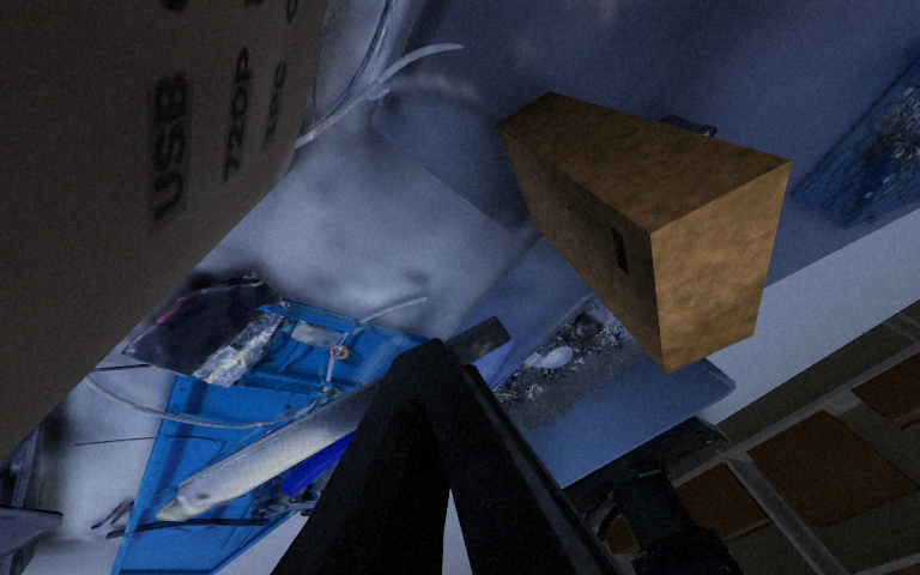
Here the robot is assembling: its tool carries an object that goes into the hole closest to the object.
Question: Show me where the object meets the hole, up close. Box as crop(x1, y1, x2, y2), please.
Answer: crop(430, 140, 700, 410)
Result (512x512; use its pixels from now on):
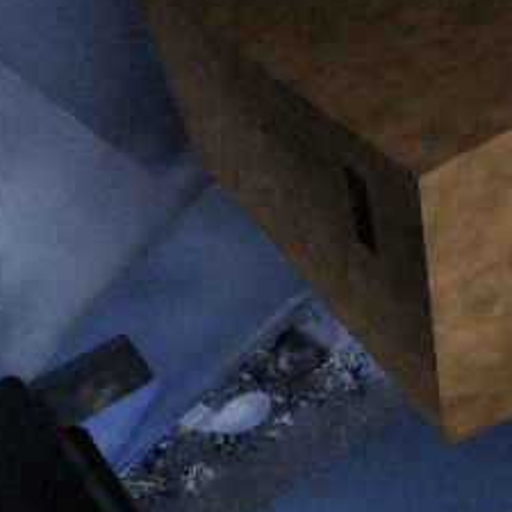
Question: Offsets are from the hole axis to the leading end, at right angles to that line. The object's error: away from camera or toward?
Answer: Away from the camera.
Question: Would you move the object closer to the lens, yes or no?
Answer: Yes
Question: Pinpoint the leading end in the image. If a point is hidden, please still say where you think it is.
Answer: (141, 355)
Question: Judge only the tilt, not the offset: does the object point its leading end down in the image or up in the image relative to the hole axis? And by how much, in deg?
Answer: Up, 1.8°
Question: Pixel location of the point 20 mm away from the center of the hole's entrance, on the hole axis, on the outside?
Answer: (206, 293)
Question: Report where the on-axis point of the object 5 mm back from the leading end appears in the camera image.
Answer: (108, 373)
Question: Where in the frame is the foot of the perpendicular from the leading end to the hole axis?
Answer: (128, 333)
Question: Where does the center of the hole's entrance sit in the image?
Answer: (361, 213)
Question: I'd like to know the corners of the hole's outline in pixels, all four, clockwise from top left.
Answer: (342, 163), (365, 181), (379, 260), (358, 240)
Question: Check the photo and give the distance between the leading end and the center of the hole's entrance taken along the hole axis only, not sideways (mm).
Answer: 30.6 mm
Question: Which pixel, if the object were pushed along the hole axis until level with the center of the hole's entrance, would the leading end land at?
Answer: (365, 242)
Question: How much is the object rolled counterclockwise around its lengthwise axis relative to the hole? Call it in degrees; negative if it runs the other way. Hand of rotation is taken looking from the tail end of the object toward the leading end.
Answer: +0.6
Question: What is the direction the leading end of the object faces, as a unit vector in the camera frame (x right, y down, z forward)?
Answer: [0.86, -0.50, -0.14]
